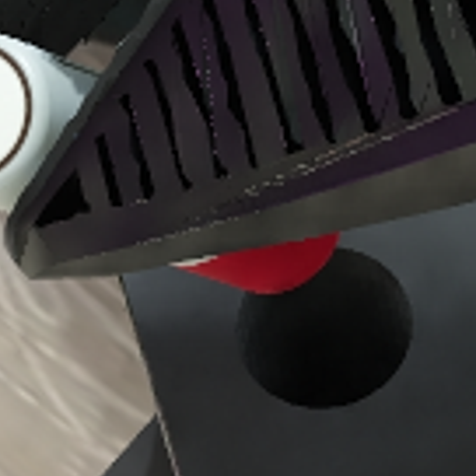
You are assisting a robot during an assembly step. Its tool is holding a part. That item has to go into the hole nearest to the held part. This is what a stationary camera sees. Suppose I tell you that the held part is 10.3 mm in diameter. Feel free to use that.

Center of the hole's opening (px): (324, 327)
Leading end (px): (283, 219)
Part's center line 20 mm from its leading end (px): (146, 173)
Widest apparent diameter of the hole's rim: 177 px
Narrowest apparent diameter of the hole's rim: 160 px
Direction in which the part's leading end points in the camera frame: [0.47, 0.16, 0.87]
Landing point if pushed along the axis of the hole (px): (304, 311)

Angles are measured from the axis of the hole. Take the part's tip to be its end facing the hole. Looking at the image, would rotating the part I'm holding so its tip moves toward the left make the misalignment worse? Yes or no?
No

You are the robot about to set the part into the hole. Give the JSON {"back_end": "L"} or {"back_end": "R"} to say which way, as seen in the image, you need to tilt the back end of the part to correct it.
{"back_end": "R"}

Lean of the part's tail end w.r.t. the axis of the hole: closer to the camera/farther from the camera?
Closer

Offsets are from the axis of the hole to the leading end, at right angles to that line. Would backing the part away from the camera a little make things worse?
Yes

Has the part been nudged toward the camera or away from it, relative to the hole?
Away from it
